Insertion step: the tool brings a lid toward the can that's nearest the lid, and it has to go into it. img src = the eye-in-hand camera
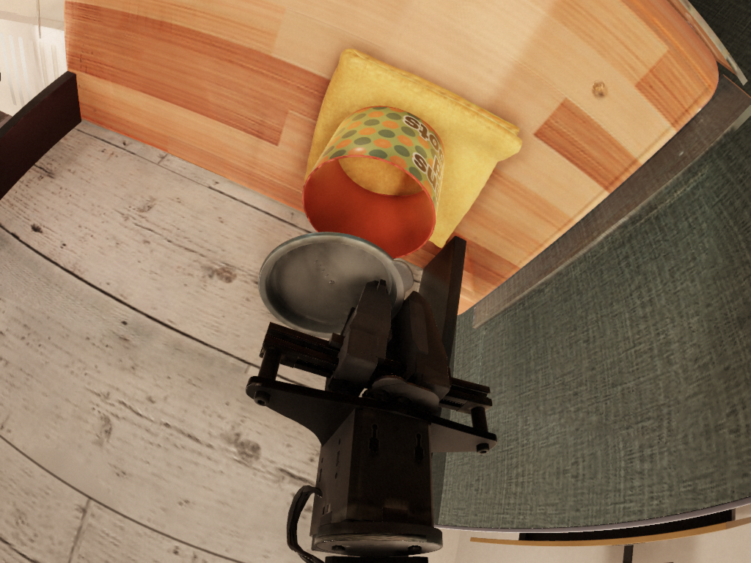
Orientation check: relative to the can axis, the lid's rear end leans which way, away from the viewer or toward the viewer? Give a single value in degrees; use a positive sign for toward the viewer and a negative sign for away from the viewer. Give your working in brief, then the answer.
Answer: Leading end at [331, 283]
10 mm back along its center line: [330, 299]
If it were straight, that would be at [325, 301]
The difference has a component of 2.4 px toward the viewer
At about 1.19 px/mm, that's 2.4 / 1.19 = 2.0 mm
Its rear end leans asin(2.0 / 10) = 12° that way, so its leading end points away from the viewer
Answer: 12

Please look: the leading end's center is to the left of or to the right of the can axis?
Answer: left

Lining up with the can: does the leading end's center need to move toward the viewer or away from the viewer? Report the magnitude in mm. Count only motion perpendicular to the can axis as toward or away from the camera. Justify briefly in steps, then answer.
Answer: Leading end at [331, 283], can at [366, 213]
Gap along the axis ≈ 28.7 mm
Pushed straight in, it lands at [348, 239]
Its miss has a component of 30.9 px away from the viewer
Scale that way ≈ 1.43 px/mm
Offset = 30.9 / 1.43 = 21.6 mm
Answer: toward, 21.6 mm

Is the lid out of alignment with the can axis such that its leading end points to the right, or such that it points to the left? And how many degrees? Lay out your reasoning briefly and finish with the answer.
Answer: Leading end at [331, 283]
10 mm back along its center line: [330, 299]
If it were straight, that would be at [325, 301]
The difference has a component of 4.1 px to the right
At about 2.27 px/mm, that's 4.1 / 2.27 = 1.8 mm
Its rear end leans asin(1.8 / 10) = 10° that way, so its leading end points to the left
Answer: left, 10°
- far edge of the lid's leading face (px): [321, 321]
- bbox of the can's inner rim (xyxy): [304, 157, 433, 258]
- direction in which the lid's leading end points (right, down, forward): [-0.02, -0.70, 0.72]
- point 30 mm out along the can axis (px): [349, 261]
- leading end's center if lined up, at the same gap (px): [350, 259]
